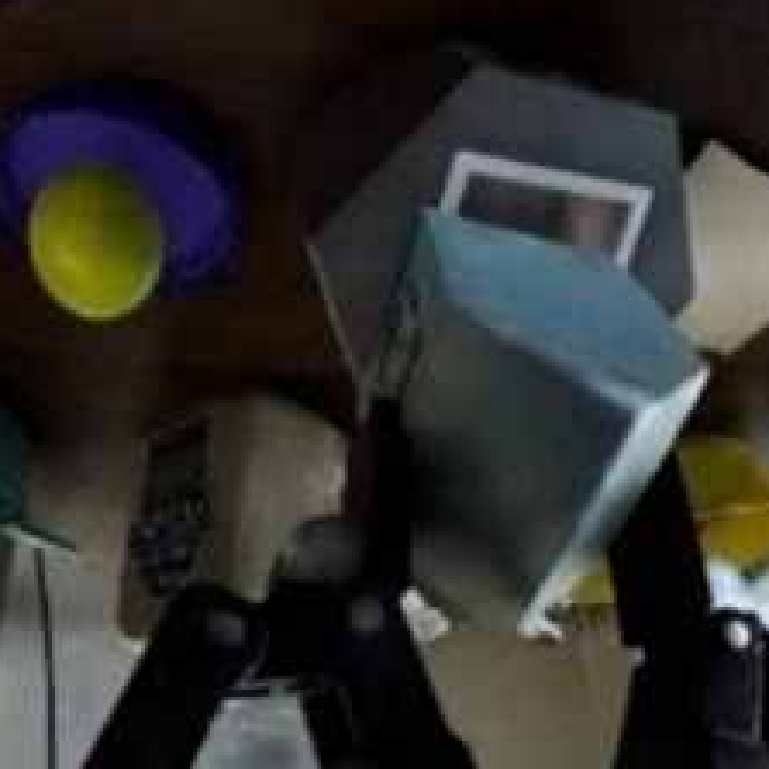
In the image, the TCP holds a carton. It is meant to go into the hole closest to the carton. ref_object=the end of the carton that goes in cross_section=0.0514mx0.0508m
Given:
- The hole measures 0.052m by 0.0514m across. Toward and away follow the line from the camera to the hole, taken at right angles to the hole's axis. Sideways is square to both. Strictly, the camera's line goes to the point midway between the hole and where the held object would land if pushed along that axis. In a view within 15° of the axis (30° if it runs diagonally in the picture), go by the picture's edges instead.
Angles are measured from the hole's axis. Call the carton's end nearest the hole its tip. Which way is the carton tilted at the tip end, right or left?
Right
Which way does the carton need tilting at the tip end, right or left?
Left
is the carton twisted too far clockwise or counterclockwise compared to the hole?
clockwise
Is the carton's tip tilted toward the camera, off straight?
No.
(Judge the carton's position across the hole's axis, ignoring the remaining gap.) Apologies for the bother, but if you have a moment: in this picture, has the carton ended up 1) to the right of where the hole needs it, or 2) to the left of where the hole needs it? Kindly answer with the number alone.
2
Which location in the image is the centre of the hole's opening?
(526,277)
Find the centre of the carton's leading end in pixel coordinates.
(486,327)
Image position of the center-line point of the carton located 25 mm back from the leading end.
(506,380)
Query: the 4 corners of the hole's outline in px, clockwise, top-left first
(467,170), (634,203), (576,365), (413,351)
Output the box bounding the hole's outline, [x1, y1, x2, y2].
[413, 170, 634, 365]
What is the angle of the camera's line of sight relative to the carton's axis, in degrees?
29
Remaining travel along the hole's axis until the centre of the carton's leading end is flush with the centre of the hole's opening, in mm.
21 mm
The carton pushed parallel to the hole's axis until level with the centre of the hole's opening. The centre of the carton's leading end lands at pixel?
(458,289)
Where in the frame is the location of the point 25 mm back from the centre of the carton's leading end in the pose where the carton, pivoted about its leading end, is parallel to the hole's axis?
(527,380)
